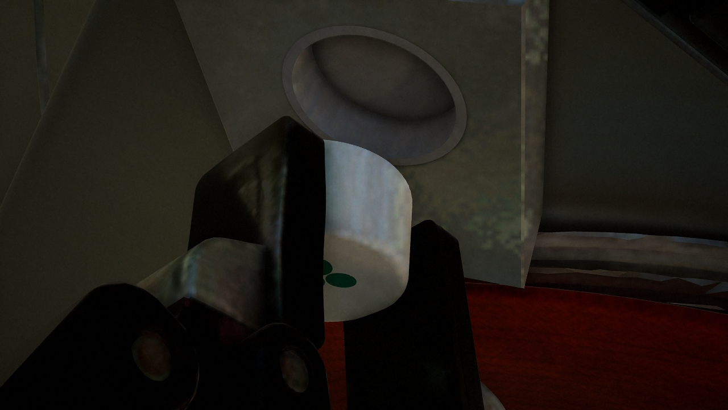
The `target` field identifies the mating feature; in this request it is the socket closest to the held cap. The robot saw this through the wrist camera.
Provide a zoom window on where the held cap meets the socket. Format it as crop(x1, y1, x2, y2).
crop(210, 0, 530, 320)
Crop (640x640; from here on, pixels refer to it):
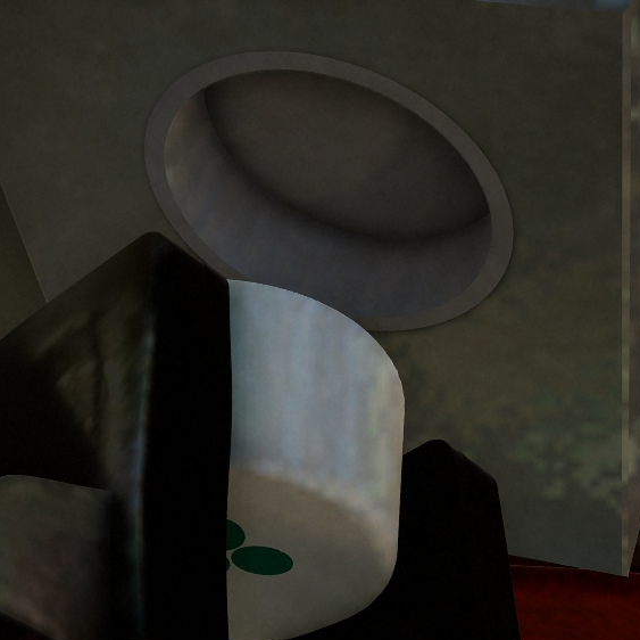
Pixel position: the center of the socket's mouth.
(325, 202)
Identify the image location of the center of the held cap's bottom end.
(228, 385)
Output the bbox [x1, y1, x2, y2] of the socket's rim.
[165, 69, 492, 317]
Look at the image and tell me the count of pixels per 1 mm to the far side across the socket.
7.2
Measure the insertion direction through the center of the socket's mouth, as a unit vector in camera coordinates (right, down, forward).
[0.31, -0.77, 0.56]
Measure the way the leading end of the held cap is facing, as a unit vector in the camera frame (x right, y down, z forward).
[0.06, -0.81, 0.58]
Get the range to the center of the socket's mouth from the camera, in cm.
15.6 cm
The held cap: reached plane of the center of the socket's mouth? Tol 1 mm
no
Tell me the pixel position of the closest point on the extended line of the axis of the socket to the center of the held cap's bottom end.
(251, 374)
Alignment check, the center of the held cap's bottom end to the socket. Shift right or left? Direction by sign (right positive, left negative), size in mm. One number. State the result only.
+1.5
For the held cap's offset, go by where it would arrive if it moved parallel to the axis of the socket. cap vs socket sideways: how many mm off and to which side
1.5 mm, left
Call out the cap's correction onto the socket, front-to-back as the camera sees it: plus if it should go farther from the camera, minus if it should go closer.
-2.9 mm
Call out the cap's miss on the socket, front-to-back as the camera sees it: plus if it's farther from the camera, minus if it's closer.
+2.9 mm
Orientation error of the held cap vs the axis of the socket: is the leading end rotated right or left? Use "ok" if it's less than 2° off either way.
left
